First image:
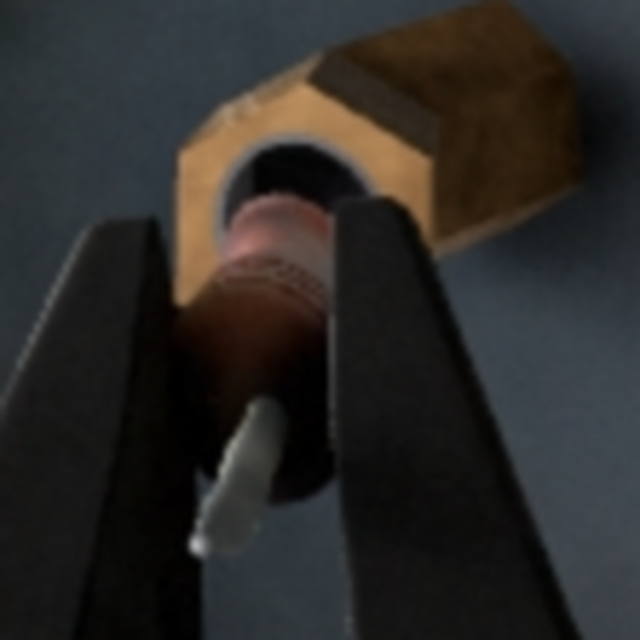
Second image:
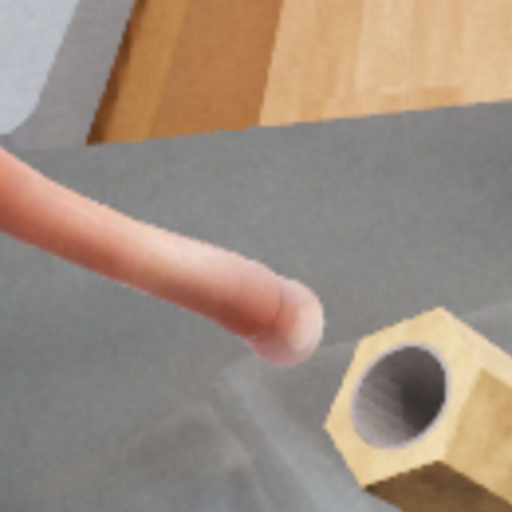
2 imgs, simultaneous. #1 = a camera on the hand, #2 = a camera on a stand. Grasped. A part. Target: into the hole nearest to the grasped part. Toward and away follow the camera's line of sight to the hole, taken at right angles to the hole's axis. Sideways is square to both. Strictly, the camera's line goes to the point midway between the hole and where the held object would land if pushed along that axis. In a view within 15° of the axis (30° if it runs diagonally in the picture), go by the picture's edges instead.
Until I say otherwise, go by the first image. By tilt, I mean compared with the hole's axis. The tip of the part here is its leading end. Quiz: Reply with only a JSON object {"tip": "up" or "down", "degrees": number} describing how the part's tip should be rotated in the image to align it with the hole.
{"tip": "up", "degrees": 4.7}

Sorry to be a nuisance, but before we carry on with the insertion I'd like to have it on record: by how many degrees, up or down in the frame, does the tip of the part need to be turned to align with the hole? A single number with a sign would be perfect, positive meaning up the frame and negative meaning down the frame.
+4.7°

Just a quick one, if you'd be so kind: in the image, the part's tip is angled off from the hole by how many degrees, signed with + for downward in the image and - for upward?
+4.7°

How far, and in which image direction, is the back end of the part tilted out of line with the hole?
2.7° to the right
